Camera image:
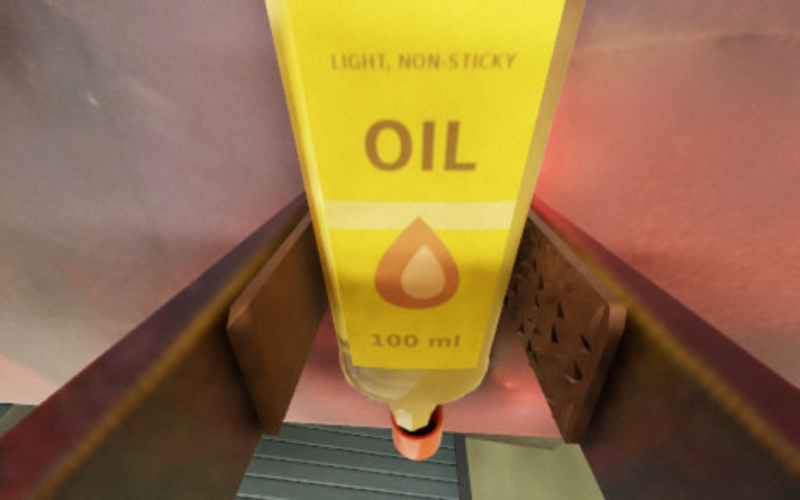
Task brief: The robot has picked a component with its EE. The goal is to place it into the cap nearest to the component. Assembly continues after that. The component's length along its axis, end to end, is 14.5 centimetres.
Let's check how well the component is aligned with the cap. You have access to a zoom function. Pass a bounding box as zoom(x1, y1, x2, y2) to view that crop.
zoom(320, 280, 500, 460)
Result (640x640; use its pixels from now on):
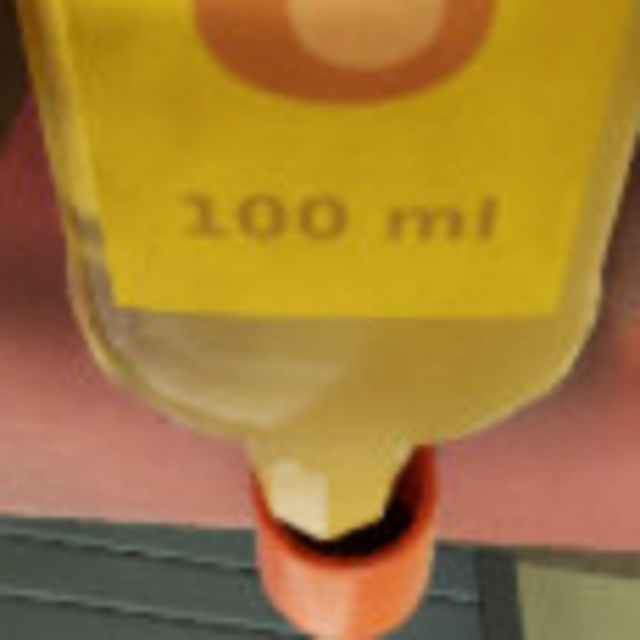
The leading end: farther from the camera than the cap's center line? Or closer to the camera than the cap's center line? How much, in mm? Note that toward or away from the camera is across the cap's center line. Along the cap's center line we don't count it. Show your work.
Leading end at (326, 461), cap at (344, 475)
Gap along the axis ≈ 2.7 mm
Pushed straight in, it lands at (326, 474)
Its miss has a component of 0.6 px farther from the camera
Scale that way ≈ 9.27 px/mm
Offset = 0.6 / 9.27 = 0.1 mm
Answer: Farther, 0.1 mm
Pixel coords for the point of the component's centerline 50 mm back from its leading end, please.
(333, 169)
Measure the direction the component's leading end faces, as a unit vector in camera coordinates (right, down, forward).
[0.01, 0.77, 0.63]
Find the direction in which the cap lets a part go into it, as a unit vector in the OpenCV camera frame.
[0.03, 0.78, 0.63]
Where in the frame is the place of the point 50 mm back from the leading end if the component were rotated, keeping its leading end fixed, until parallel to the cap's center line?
(324, 165)
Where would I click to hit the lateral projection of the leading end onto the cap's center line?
(344, 462)
